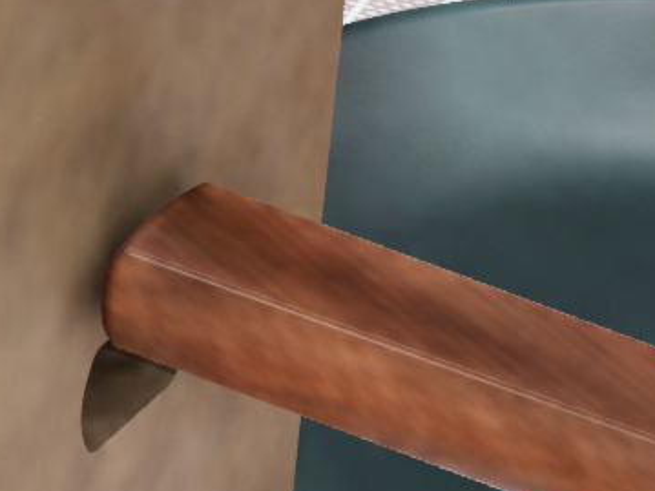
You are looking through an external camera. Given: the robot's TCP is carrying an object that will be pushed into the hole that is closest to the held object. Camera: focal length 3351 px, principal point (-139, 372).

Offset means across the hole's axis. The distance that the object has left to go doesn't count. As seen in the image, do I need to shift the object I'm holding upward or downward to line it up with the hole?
downward
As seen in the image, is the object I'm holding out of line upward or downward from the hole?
upward
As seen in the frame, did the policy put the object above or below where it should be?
Above
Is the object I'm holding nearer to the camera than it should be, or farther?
It's nearer than it should be.
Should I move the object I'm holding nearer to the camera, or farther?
I should move it farther.
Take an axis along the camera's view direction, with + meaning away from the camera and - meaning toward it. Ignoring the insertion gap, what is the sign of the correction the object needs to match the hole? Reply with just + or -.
+
